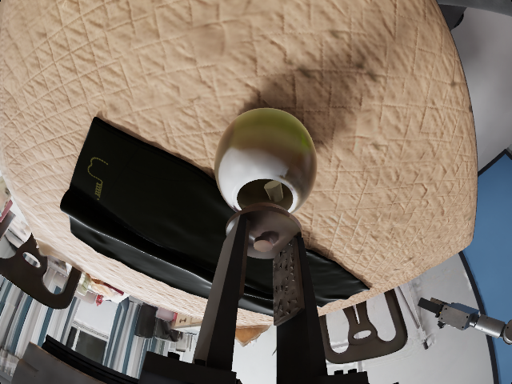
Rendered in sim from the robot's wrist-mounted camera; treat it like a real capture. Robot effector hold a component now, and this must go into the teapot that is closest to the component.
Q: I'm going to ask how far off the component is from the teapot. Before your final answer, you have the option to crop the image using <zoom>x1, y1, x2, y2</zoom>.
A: <zoom>190, 140, 320, 270</zoom>
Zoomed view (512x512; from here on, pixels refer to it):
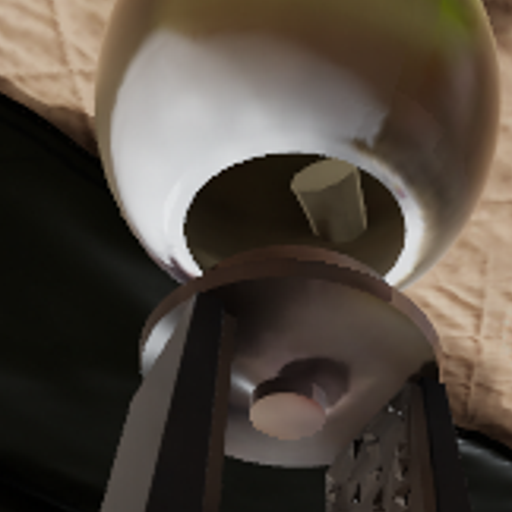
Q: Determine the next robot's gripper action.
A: Swing the component's tail end 5° farther from the camera, pivoting on its leading end. Move the component 2.7 mm farther from the camera. Then guide it straight in.
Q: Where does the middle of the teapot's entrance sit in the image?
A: (294, 237)
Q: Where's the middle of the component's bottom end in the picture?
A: (293, 329)
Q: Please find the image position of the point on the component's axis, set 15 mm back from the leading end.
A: (288, 403)
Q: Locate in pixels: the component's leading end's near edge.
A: (295, 245)
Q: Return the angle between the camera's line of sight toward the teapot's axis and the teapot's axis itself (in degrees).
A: 46°
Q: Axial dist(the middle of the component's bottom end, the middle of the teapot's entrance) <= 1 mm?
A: no
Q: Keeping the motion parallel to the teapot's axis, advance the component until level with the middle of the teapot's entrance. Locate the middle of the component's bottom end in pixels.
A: (296, 226)
